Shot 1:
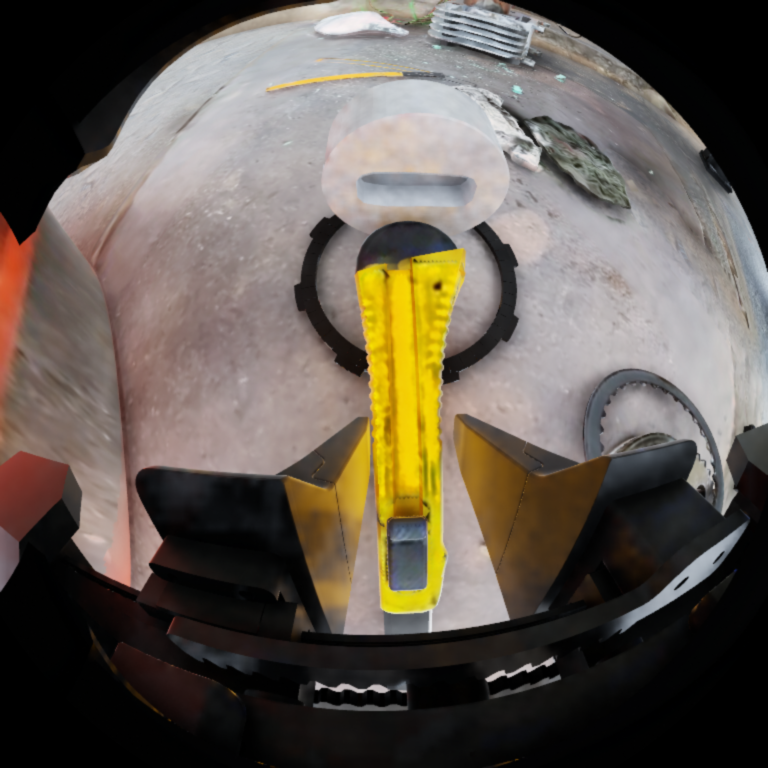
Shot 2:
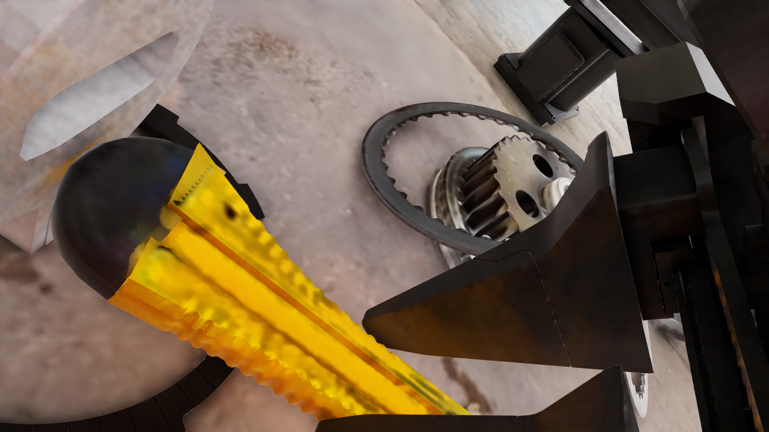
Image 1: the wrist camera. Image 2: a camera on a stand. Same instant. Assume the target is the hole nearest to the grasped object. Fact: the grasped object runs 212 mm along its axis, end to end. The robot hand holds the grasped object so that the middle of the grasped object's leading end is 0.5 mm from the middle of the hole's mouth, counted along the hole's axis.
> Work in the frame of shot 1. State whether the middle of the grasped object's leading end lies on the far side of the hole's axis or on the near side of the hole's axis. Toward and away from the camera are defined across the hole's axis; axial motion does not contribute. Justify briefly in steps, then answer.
Shot 1: leading end at x=407, y=225, hole at x=416, y=190
Shot 2: leading end at x=79, y=160, hole at x=109, y=91
Let g be the gap along the axis, d the offset away from shot 1's camera, and s the offset to the right in shot 1
s ≈ -4.8 mm
In shot 1 it looks 14.6 mm out along the axis: 0.71 g + 0.7 d + 0.02 s = 14.6
In shot 2 it looks 4.7 mm out along the axis: 0.95 g + 0.25 d + 0.18 s = 4.7
Solving: g = 0.5 mm, d = 20.5 mm
=> Far side
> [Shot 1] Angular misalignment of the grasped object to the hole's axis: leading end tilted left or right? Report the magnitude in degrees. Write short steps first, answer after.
Leading end at x=407, y=225
50 mm back along its center line: x=414, y=338
If it were straight, that would be at x=412, y=337
The difference has a component of 1.6 px right
At about 2.77 px/mm, that's 1.6 / 2.77 = 0.6 mm
Its rear end leans asin(0.6 / 50) = 1° that way, so its leading end points left
=> 1 deg left
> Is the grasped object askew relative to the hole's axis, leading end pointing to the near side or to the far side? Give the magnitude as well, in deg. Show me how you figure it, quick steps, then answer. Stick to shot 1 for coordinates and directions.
Leading end at x=407, y=225
50 mm back along its center line: x=414, y=338
If it were straight, that would be at x=412, y=337
The difference has a component of 2.1 px to the far side
At about 0.83 px/mm, that's 2.1 / 0.83 = 2.5 mm
Its rear end leans asin(2.5 / 50) = 3° that way, so its leading end points to the near side
=> 3 deg to the near side
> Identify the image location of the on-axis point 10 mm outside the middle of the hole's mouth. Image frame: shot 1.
x=418, y=210
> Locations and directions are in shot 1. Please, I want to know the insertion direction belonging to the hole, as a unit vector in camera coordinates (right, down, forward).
[-0.01, -0.99, 0.16]
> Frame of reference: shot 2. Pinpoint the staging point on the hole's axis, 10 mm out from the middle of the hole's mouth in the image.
x=151, y=123
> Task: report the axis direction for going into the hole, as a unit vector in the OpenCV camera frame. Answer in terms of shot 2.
[-0.76, -0.62, -0.18]
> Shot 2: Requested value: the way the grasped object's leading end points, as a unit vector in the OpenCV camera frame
[-0.74, -0.63, -0.23]
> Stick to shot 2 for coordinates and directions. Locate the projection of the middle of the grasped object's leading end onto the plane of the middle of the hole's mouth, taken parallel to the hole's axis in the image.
x=77, y=158
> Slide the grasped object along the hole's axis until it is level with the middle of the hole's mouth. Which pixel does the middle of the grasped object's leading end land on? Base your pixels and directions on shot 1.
x=406, y=224
